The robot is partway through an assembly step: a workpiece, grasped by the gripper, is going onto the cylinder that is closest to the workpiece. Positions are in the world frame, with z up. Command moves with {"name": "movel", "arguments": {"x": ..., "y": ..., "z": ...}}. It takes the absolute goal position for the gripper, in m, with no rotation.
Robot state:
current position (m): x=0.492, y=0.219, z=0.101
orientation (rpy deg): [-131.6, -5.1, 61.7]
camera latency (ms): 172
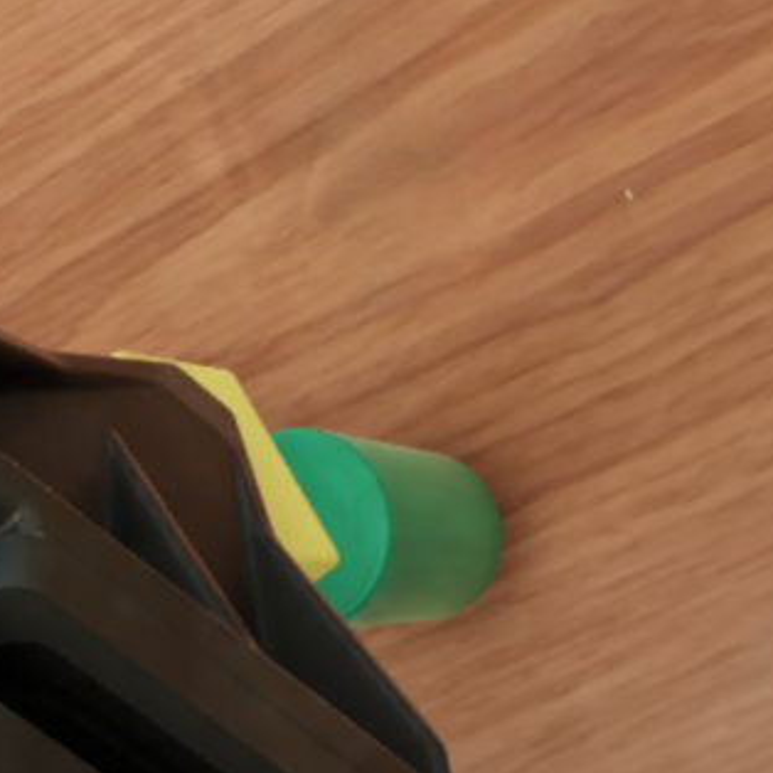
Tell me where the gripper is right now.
x=0.492, y=0.219, z=0.101
